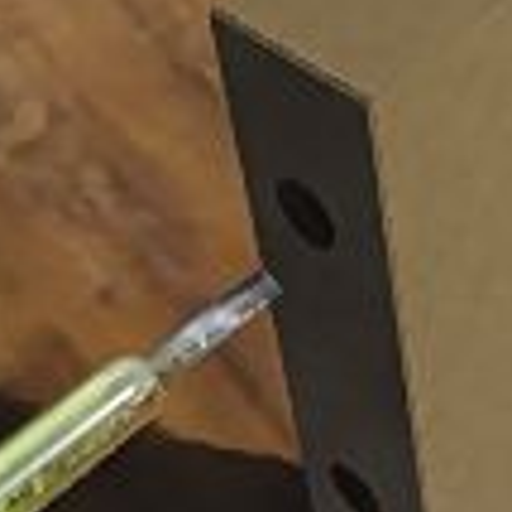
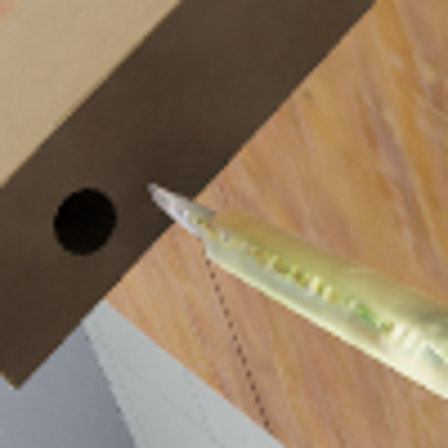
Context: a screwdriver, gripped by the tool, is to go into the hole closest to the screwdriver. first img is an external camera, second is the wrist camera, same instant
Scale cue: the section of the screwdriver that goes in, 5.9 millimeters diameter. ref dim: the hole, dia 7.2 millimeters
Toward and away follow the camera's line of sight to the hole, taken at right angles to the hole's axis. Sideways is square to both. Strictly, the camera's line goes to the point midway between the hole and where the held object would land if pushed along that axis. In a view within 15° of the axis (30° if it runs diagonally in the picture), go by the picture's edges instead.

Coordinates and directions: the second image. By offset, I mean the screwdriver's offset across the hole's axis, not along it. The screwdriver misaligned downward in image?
No
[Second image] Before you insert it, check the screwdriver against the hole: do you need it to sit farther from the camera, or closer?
Closer
